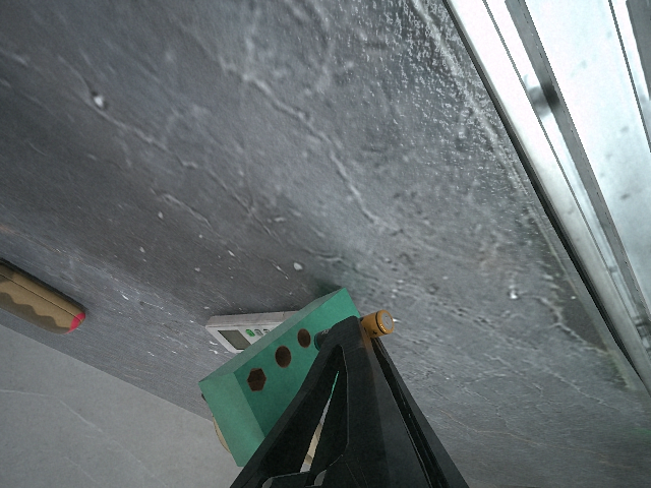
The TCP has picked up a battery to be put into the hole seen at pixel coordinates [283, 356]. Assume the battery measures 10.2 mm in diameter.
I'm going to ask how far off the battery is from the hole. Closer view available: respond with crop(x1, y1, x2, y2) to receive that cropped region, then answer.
crop(240, 290, 350, 400)
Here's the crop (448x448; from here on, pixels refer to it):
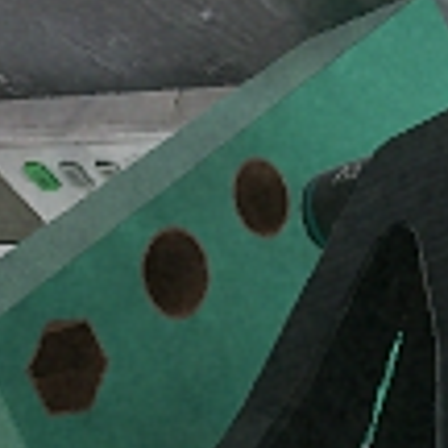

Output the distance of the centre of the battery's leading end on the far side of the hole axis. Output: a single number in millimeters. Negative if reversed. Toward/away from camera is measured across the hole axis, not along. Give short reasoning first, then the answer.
Leading end at (327, 213), hole at (176, 272)
Gap along the axis ≈ 22.8 mm
Pushed straight in, it lands at (211, 249)
Its miss has a component of 38.9 px away from the camera
Scale that way ≈ 5.64 px/mm
Offset = 38.9 / 5.64 = 6.9 mm
Final answer: 6.9

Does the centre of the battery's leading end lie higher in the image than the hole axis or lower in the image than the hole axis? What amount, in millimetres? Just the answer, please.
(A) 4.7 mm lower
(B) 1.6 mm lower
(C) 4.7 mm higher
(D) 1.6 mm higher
D
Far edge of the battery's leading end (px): (354, 205)
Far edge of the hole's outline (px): (205, 263)
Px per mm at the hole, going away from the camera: 5.9
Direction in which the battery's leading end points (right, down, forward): [-0.67, 0.43, 0.61]
